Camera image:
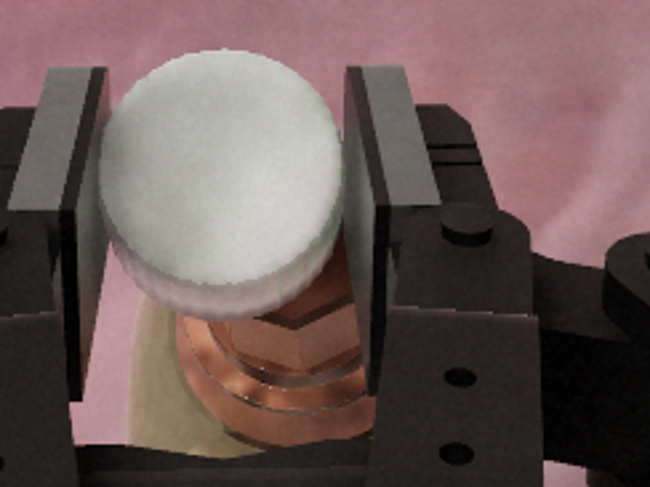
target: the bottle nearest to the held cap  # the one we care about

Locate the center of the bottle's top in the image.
(290, 242)

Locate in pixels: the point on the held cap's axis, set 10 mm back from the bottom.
(222, 179)

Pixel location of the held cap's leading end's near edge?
(247, 320)

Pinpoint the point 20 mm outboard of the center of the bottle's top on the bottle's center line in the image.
(276, 162)

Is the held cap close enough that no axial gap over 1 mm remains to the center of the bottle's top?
No

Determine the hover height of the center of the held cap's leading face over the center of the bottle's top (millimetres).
10.9

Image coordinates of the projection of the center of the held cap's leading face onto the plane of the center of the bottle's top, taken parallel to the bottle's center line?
(235, 245)

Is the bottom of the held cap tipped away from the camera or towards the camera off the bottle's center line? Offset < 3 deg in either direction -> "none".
Away

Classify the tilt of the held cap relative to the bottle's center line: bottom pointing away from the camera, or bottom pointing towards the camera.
Away
